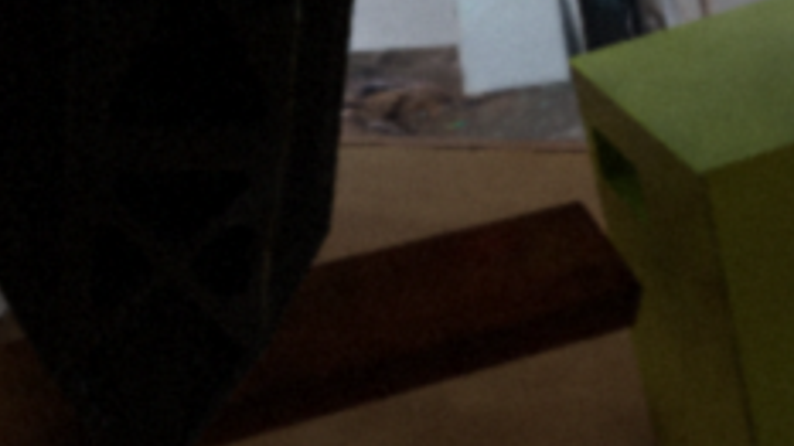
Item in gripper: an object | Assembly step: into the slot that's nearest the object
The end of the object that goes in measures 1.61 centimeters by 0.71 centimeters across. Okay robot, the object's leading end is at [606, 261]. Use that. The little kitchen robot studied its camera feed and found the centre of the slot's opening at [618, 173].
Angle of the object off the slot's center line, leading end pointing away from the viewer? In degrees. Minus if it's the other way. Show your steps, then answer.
If it were straight, the object would be seen about 79° from end-on
It's seen about 65° from end-on
Its rear end leans 79 - 65 = 14° toward the viewer, so its leading end points away from the viewer
Answer: +14
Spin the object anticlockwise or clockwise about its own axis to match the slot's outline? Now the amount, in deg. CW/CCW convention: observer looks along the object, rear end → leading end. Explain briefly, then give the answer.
Across its leading end, its midline runs from [575, 218] to [640, 308]
Matched to the slot, that would run from [574, 238] to [641, 287]
So it's rolled about 22° clockwise
Answer: 22 degrees anticlockwise
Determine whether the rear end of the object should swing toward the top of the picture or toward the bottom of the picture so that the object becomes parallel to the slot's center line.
down
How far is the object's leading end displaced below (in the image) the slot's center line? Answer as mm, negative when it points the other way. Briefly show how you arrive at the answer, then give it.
Leading end at [606, 261], slot at [618, 173]
Gap along the axis ≈ 5.0 mm
Pushed straight in, it lands at [645, 249]
Its miss has a component of 80.1 px toward the bottom of the picture
Scale that way ≈ 8.32 px/mm
Offset = 80.1 / 8.32 = 9.6 mm
Answer: +9.6
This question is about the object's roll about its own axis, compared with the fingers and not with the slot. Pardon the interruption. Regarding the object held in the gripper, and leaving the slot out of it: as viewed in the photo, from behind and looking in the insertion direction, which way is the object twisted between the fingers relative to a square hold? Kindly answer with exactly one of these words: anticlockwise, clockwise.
clockwise
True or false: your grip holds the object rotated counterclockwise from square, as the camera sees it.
False
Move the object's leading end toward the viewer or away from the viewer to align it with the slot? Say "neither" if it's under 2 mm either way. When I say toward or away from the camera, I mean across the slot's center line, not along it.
neither
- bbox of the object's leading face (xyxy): [572, 197, 644, 329]
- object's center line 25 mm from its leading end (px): [412, 314]
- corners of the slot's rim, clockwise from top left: [590, 122], [636, 167], [649, 229], [602, 178]
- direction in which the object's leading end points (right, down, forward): [0.93, -0.19, 0.33]
